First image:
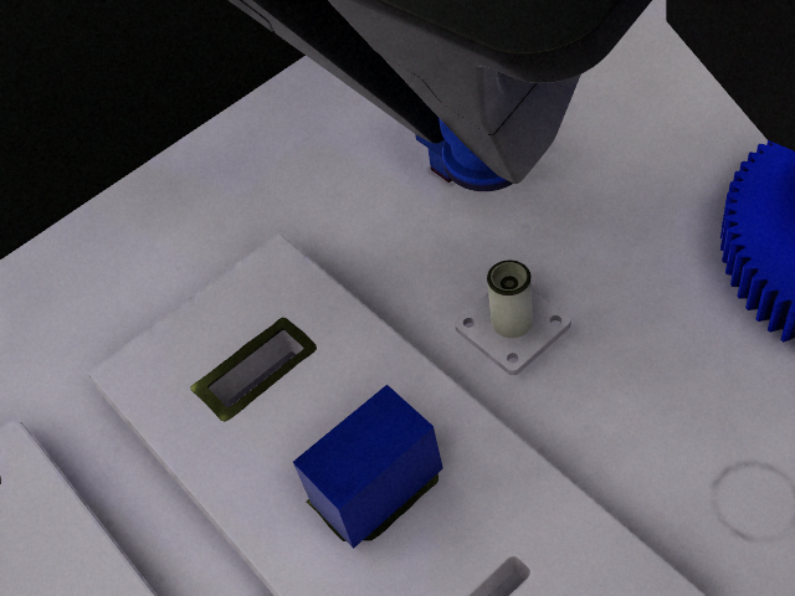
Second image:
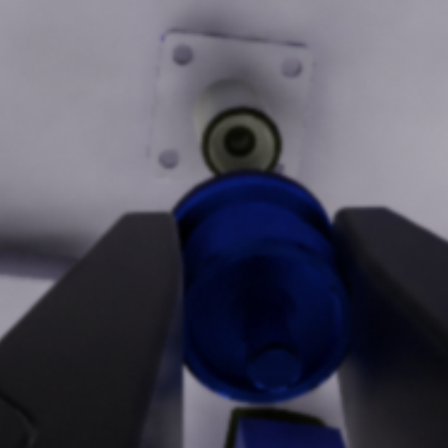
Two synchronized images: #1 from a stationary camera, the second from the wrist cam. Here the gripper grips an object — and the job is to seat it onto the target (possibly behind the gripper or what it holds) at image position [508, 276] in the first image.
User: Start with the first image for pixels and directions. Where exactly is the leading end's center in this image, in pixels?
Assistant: [487, 161]
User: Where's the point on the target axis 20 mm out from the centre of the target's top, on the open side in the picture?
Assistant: [503, 206]
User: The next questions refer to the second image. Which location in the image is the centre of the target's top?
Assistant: [241, 147]
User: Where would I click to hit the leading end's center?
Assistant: [246, 247]
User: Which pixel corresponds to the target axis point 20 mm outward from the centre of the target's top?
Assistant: [260, 203]
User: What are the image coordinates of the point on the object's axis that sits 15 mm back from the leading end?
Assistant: [265, 323]
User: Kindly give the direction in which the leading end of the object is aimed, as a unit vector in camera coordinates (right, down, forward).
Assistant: [0.01, -0.33, 0.94]
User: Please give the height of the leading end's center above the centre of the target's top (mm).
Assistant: 30.4
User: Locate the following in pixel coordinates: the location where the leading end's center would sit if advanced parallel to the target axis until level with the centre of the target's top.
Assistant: [220, 153]
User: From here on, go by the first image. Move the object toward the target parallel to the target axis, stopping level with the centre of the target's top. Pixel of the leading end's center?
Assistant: [497, 272]
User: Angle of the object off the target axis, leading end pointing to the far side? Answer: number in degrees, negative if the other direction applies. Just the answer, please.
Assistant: 2
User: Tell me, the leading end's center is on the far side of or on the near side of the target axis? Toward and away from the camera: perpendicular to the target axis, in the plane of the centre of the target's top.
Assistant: far side
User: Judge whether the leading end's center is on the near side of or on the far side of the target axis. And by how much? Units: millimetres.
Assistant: 1.0 mm to the far side
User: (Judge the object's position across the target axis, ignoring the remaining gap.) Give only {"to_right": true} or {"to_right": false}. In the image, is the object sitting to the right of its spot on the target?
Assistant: {"to_right": false}
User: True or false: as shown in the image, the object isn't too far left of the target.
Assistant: False
